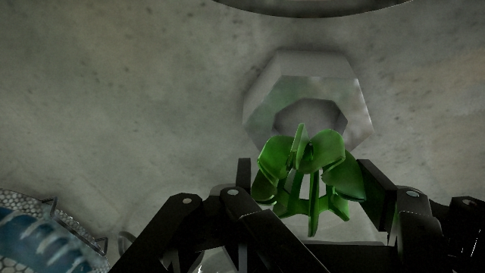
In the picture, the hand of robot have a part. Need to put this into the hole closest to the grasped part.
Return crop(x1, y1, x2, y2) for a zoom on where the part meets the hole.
crop(210, 10, 430, 230)
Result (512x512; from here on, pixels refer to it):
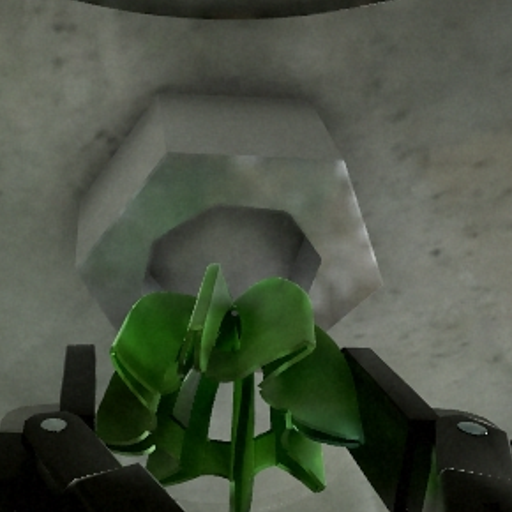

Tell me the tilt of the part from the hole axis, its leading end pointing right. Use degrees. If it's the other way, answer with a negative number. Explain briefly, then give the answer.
Leading end at (234, 313)
50 mm back along its center line: (216, 437)
If it were straight, that would be at (266, 459)
The difference has a component of 43.1 px left
At about 4.59 px/mm, that's 43.1 / 4.59 = 9.4 mm
Its tail end leans asin(9.4 / 50) = 11° that way, so its leading end points right
Answer: 11

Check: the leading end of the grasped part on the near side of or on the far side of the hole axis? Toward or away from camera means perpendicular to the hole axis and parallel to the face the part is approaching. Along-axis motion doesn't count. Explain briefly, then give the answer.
Leading end at (234, 313), hole at (228, 278)
Gap along the axis ≈ 12.9 mm
Pushed straight in, it lands at (228, 284)
Its miss has a component of 6.3 px to the far side
Scale that way ≈ 2.62 px/mm
Offset = 6.3 / 2.62 = 2.4 mm
Answer: far side

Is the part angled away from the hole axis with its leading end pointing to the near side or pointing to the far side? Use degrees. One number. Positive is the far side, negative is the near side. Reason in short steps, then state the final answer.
Leading end at (234, 313)
50 mm back along its center line: (216, 437)
If it were straight, that would be at (266, 459)
The difference has a component of 23.0 px to the near side
At about 2.83 px/mm, that's 23.0 / 2.83 = 8.1 mm
Its tail end leans asin(8.1 / 50) = 9° that way, so its leading end points to the far side
Answer: 9
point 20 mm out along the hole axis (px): (238, 323)
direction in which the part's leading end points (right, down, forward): [0.27, -0.53, 0.80]
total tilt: 14 degrees
